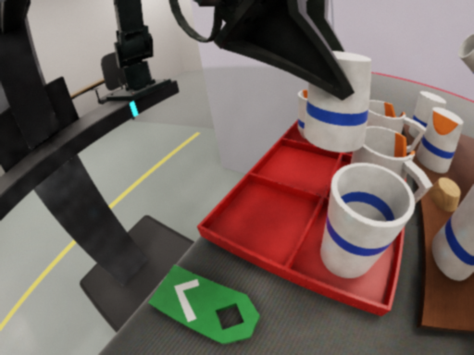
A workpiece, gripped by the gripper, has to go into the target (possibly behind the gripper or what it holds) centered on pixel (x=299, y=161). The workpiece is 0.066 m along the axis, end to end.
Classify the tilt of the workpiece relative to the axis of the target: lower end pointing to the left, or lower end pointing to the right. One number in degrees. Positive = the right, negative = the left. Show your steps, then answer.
Lower end at [334, 135]
50 mm back along its center line: [340, 75]
If it were straight, that would be at [339, 75]
The difference has a component of 0.9 px to the right
At about 1.34 px/mm, that's 0.9 / 1.34 = 0.7 mm
Its back end leans asin(0.7 / 50) = 1° that way, so its lower end points to the left
Answer: -1

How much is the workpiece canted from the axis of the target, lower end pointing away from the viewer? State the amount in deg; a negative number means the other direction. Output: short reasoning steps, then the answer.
If it were straight, the workpiece would be seen about 62° from end-on
It's seen about 62° from end-on
Its back end leans 62 - 62 = 0°
Answer: 0

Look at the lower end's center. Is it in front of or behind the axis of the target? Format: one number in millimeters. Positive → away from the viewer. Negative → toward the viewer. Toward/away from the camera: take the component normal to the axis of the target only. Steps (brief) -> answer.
Lower end at [334, 135], target at [299, 161]
Gap along the axis ≈ 50.1 mm
Pushed straight in, it lands at [327, 181]
Its miss has a component of 16.1 px toward the viewer
Scale that way ≈ 0.6 px/mm
Offset = 16.1 / 0.6 = 26.8 mm
Answer: -26.8

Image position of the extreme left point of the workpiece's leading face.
[303, 131]

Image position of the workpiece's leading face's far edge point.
[333, 121]

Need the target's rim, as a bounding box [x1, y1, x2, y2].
[250, 138, 340, 194]

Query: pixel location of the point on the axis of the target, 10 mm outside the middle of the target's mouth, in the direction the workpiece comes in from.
[299, 154]
